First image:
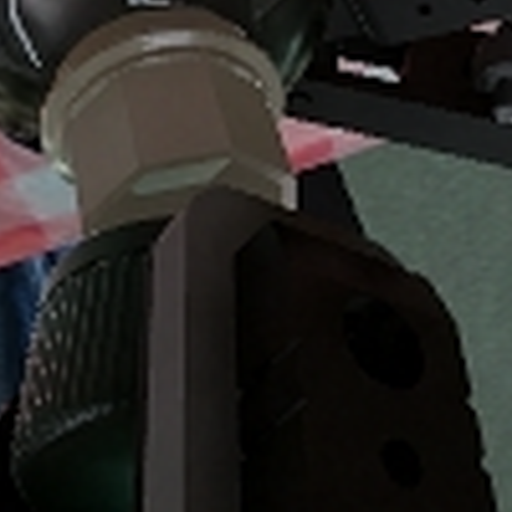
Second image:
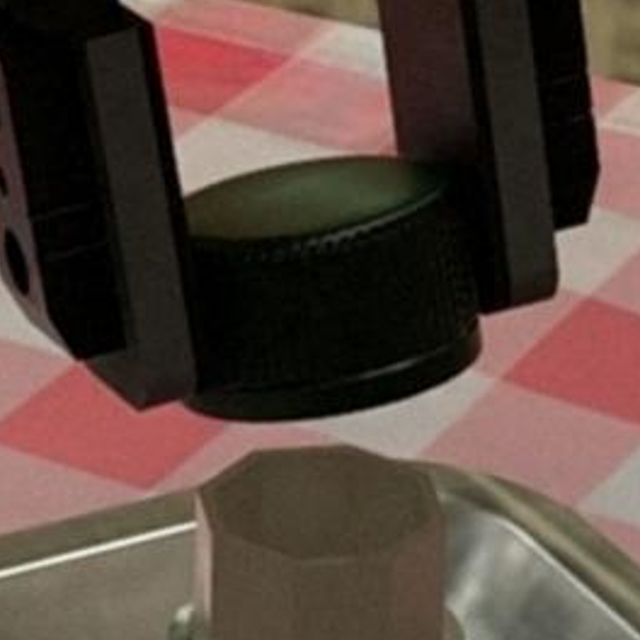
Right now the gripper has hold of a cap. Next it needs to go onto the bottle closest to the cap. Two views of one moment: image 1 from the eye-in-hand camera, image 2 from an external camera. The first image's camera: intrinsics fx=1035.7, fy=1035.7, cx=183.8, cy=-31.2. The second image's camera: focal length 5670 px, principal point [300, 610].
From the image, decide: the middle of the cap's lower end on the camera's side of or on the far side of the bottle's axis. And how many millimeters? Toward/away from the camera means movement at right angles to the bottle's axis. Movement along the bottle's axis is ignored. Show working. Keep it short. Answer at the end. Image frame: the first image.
The first image: leading end at [198, 315], bottle at [191, 227]
The second image: leading end at [329, 371], bottle at [321, 503]
Let g be the gap along the axis, d the offset away from the first image's camera, and s the offset to the right in the first image
s ≈ -1.4 mm
In the first image it looks 8.1 mm out along the axis: 0.81 g + 0.59 d = 8.1
In the second image it looks 12.6 mm out along the axis: 0.87 g - 0.43 d - 0.24 s = 12.6
Solving: g = 12.4 mm, d = -3.4 mm
Final answer: 3.4 mm to the camera's side

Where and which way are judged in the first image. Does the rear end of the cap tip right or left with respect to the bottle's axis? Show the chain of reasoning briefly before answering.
Leading end at [198, 315]
10 mm back along its center line: [191, 415]
If it were straight, that would be at [221, 415]
The difference has a component of 29.2 px left
At about 11.5 px/mm, that's 29.2 / 11.5 = 2.5 mm
Its rear end leans asin(2.5 / 10) = 14° that way, so its leading end points right
Final answer: left

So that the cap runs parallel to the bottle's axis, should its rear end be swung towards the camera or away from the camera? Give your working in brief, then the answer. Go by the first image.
If it were straight, the cap would be seen about 59° from end-on
It's seen about 56° from end-on
Its rear end leans 59 - 56 = 3° towards the camera, so its leading end points away from the camera
Final answer: away
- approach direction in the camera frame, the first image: [-0.19, -0.62, 0.76]
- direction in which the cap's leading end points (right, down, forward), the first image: [0.07, -0.61, 0.79]
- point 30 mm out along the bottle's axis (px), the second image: [328, 223]
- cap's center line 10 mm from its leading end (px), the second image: [312, 271]
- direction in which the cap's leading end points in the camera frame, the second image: [0.16, 0.93, 0.33]
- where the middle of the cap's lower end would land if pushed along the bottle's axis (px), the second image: [326, 485]
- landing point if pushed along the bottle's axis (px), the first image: [174, 211]

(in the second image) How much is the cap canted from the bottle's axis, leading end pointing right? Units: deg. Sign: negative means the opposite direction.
11

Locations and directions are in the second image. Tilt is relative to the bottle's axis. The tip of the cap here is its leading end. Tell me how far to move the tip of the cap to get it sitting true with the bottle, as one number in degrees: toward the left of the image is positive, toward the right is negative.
11°
